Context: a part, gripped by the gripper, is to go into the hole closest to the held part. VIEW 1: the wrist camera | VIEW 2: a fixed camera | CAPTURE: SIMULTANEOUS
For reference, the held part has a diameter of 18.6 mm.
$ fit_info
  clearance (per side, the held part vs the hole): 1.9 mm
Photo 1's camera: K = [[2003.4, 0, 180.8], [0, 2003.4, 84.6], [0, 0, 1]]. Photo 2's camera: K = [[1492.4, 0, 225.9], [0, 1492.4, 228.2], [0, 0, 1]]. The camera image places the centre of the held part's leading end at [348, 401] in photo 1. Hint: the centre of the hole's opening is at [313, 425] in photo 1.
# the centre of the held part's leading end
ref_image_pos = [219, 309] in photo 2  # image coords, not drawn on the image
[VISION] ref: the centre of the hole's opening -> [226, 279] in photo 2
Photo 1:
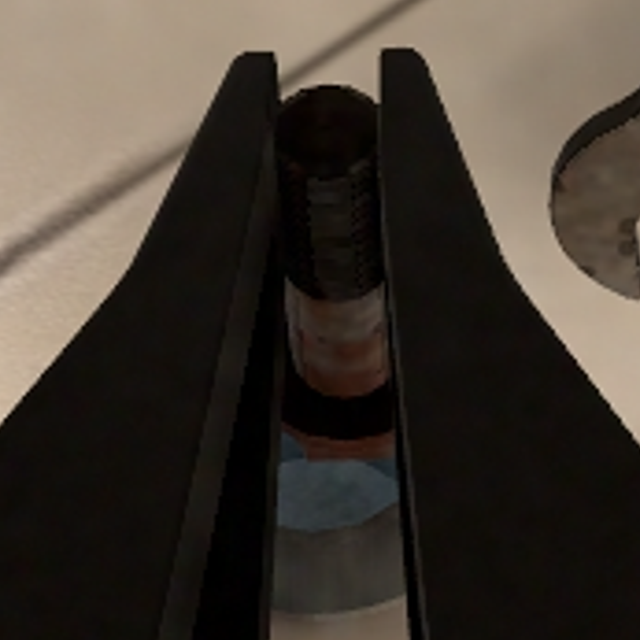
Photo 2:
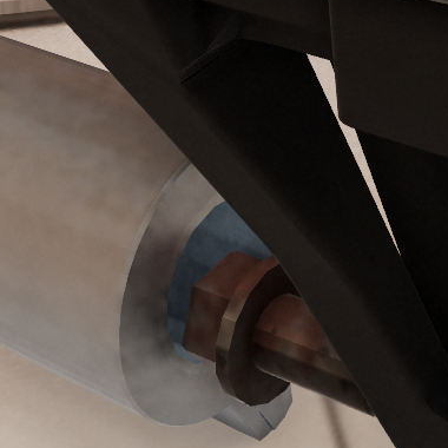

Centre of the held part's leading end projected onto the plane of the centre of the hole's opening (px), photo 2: [210, 306]
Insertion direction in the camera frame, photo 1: [0.09, 0.65, 0.75]
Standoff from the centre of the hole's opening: 1.3 mm
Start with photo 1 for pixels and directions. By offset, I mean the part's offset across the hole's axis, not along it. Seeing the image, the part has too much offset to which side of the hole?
The right
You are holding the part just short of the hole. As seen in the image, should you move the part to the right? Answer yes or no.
No
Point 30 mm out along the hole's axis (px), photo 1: [300, 244]
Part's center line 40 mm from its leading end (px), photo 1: [328, 150]
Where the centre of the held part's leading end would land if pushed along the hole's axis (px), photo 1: [349, 408]
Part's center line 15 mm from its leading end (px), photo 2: [316, 348]
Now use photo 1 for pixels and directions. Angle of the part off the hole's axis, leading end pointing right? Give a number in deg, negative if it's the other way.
1.0
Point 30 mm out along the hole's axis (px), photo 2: [428, 362]
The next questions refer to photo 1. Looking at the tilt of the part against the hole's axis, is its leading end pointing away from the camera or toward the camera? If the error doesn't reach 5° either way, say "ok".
ok
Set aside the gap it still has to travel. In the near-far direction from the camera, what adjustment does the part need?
Move it nearer the camera.
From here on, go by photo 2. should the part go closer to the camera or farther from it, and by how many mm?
farther from the camera, 0.9 mm
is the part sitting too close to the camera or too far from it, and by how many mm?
too close to the camera, 0.9 mm
